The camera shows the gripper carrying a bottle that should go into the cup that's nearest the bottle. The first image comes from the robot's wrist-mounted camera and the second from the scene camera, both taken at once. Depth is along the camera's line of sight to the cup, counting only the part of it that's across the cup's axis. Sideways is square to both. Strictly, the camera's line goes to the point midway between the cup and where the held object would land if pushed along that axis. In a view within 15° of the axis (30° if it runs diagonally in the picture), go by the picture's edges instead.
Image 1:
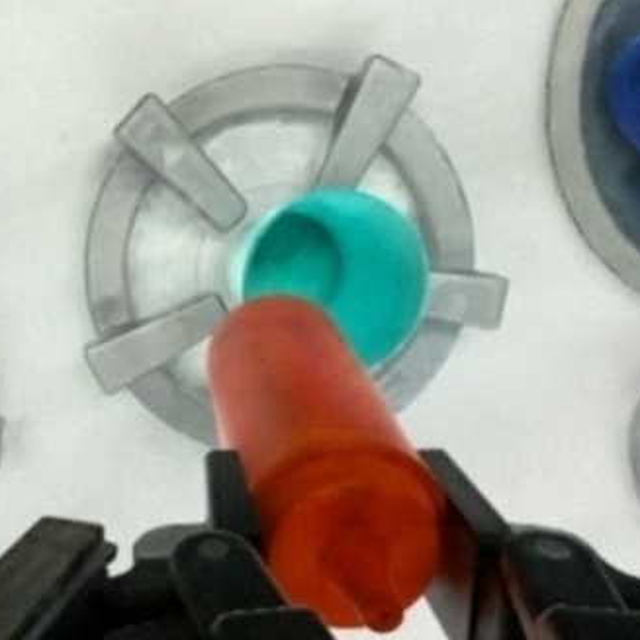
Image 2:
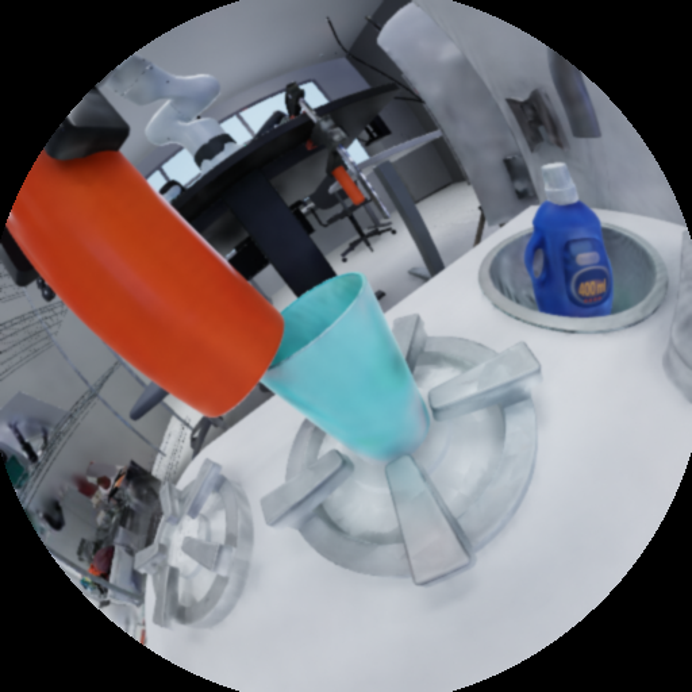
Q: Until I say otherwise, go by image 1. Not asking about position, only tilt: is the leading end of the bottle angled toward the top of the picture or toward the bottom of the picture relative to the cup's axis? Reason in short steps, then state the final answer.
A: Leading end at (275, 359)
50 mm back along its center line: (308, 436)
If it were straight, that would be at (320, 402)
The difference has a component of 35.2 px toward the bottom of the picture
At about 4.8 px/mm, that's 35.2 / 4.8 = 7.3 mm
Its rear end leans asin(7.3 / 50) = 8° that way, so its leading end points toward the top of the picture
Answer: up
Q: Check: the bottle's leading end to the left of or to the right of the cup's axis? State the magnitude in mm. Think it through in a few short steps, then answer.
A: Leading end at (275, 359), cup at (335, 285)
Gap along the axis ≈ 4.0 mm
Pushed straight in, it lands at (272, 357)
Its miss has a component of 60.4 px to the left
Scale that way ≈ 3.83 px/mm
Offset = 60.4 / 3.83 = 15.8 mm
Answer: left, 15.8 mm
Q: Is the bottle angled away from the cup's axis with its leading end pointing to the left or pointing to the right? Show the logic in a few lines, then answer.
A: Leading end at (275, 359)
50 mm back along its center line: (308, 436)
If it were straight, that would be at (320, 402)
The difference has a component of 10.5 px to the left
At about 4.9 px/mm, that's 10.5 / 4.9 = 2.1 mm
Its rear end leans asin(2.1 / 50) = 2° that way, so its leading end points to the right
Answer: right
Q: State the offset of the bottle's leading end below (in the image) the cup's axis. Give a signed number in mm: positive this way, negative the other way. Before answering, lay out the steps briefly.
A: Leading end at (275, 359), cup at (335, 285)
Gap along the axis ≈ 4.0 mm
Pushed straight in, it lands at (272, 357)
Its miss has a component of 71.4 px toward the bottom of the picture
Scale that way ≈ 3.83 px/mm
Offset = 71.4 / 3.83 = 18.6 mm
Answer: 18.6
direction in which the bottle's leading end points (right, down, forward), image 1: [0.02, -0.33, 0.94]
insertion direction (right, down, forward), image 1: [-0.03, -0.19, 0.98]
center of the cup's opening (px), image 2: (300, 316)
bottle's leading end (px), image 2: (241, 363)
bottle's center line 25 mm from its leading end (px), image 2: (172, 305)
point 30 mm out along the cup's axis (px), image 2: (242, 242)
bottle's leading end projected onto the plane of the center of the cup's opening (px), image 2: (250, 372)
